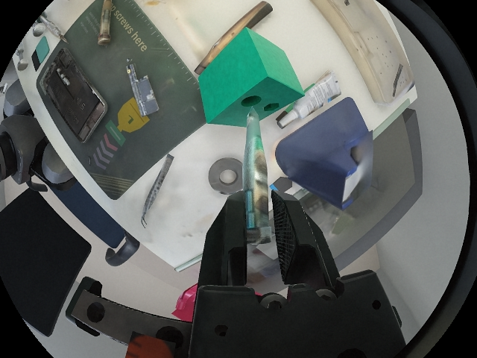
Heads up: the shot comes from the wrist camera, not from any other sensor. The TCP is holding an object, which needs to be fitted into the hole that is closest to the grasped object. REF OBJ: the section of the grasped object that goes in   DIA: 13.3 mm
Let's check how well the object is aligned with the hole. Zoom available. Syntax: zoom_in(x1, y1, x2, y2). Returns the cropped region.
zoom_in(200, 80, 300, 180)
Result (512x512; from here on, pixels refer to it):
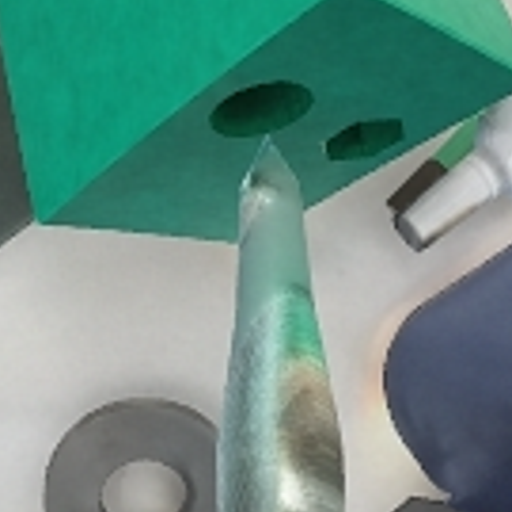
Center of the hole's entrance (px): (261, 110)
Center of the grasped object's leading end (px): (267, 134)
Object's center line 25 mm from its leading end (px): (274, 295)
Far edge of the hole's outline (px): (268, 133)
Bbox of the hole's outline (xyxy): [209, 81, 312, 137]
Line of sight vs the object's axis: 54°
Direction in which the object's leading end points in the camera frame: [-0.01, -0.98, 0.22]
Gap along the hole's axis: 2.9 mm
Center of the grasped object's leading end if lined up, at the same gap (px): (267, 128)
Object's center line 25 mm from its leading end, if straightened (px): (316, 301)
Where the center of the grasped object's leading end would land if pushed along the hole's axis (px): (262, 117)
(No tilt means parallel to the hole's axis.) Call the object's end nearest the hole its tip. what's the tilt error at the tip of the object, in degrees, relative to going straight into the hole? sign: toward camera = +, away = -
-10°
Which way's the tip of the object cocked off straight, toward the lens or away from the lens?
Away
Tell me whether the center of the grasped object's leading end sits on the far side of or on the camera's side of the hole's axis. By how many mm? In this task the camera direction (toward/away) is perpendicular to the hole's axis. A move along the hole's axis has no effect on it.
1.9 mm to the far side
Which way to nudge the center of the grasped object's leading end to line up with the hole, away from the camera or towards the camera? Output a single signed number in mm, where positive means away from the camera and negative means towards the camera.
-1.9
